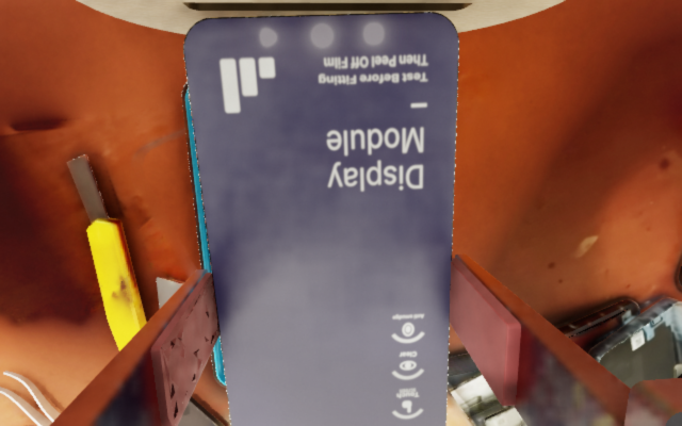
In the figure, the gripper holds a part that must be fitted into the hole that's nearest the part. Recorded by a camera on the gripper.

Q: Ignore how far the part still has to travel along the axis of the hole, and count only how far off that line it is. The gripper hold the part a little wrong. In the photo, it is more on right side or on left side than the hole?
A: Left side

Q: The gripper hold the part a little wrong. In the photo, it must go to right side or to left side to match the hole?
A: Right side

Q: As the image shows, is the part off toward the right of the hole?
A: No
